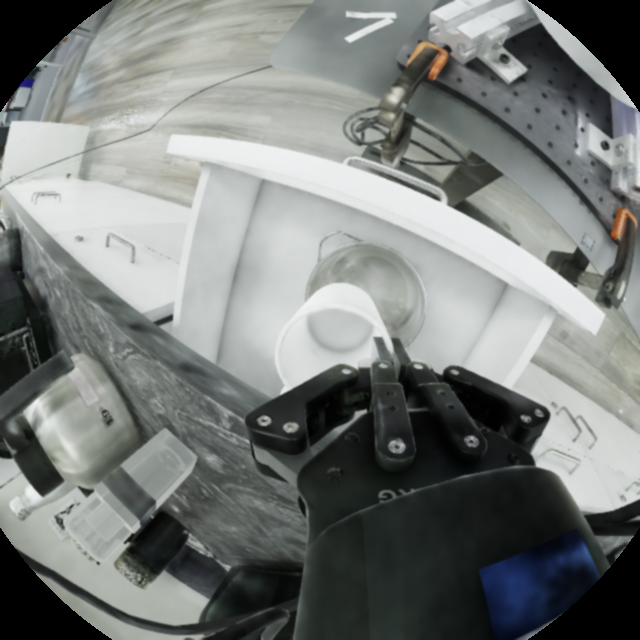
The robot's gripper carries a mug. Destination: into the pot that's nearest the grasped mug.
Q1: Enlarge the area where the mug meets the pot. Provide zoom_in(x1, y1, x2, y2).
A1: zoom_in(240, 200, 460, 420)
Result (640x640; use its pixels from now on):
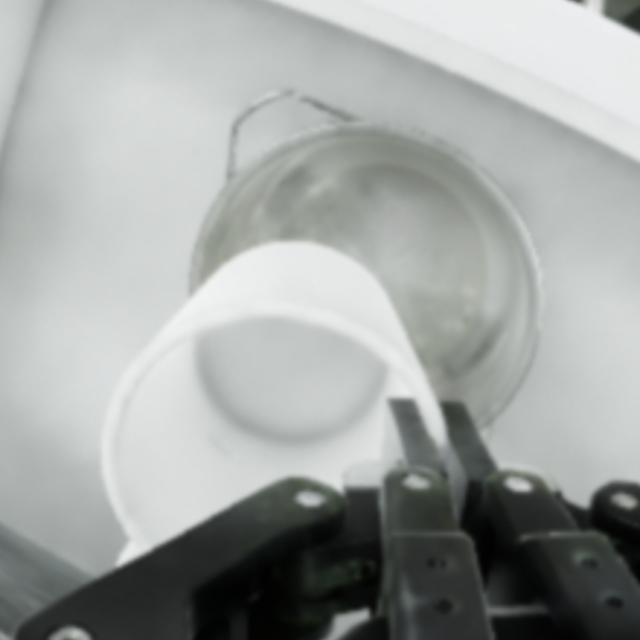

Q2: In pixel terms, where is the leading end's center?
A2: [292, 345]

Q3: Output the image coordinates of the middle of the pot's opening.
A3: [360, 305]

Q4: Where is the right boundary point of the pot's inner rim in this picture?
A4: [531, 320]

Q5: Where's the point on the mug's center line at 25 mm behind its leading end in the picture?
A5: [288, 374]

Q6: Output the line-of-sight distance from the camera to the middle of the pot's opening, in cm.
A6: 25.4 cm

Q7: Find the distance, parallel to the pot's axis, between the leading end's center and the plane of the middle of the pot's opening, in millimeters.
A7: Unclear from this far: about 20 to 46 mm. A closer look would settle it.

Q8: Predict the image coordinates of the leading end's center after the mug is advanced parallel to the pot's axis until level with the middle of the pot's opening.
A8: [311, 321]

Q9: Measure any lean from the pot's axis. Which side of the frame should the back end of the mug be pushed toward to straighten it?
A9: Left

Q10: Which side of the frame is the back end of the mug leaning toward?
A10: Right

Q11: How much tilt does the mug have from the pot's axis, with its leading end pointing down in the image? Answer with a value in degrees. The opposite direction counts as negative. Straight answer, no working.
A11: 0

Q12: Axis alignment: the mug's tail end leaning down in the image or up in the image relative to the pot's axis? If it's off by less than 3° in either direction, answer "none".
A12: none

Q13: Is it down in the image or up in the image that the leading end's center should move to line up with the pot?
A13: Up

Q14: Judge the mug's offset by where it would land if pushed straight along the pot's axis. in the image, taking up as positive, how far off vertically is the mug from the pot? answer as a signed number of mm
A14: -6.8 mm

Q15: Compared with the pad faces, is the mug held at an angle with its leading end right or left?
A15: Right

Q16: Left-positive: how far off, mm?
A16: 16.3 mm

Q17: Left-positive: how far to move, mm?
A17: -16.3 mm
